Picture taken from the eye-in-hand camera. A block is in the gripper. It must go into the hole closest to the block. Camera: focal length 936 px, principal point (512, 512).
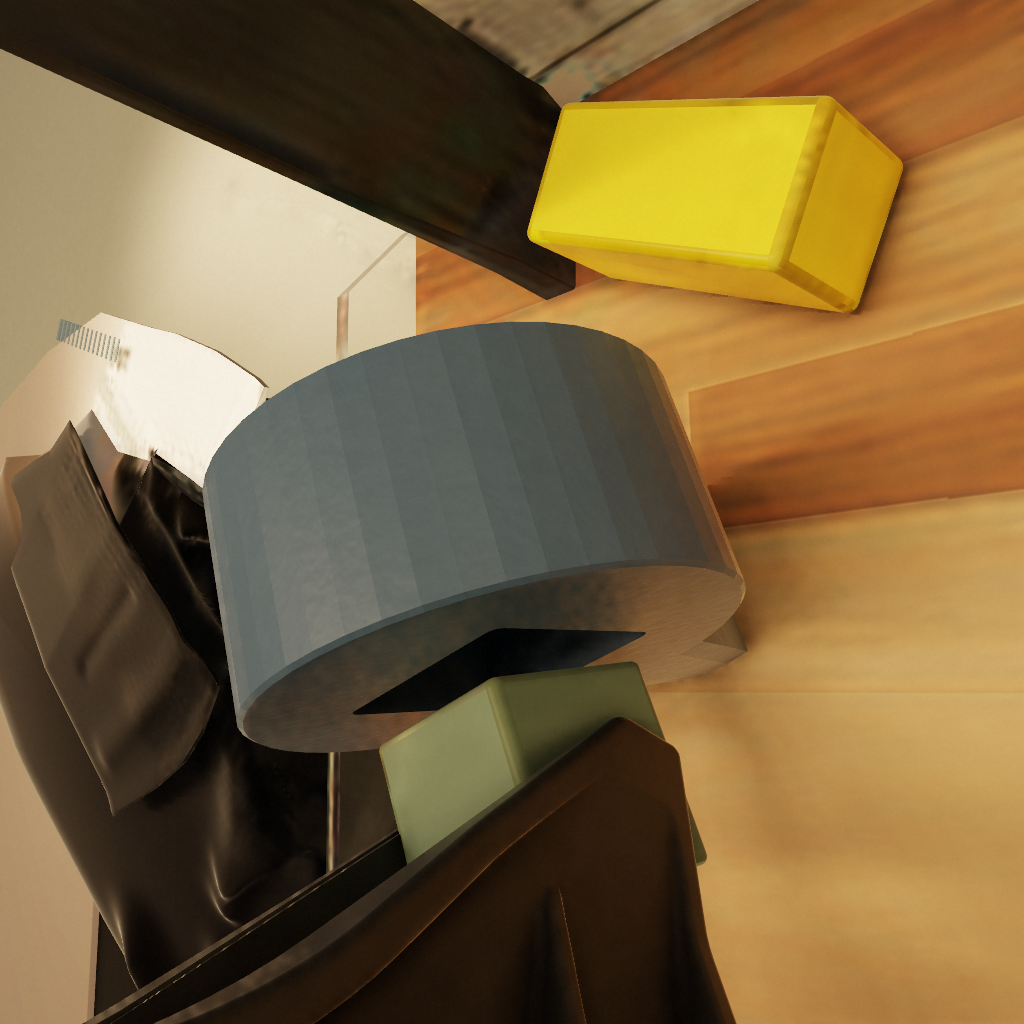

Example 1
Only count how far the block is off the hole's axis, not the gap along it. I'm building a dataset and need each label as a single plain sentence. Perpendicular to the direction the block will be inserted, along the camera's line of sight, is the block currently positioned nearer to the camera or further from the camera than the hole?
It is positioned further from the camera.

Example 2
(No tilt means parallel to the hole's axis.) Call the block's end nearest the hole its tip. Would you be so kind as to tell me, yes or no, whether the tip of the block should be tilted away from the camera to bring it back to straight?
Yes

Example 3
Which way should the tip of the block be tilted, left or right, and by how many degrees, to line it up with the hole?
Right, 2 degrees
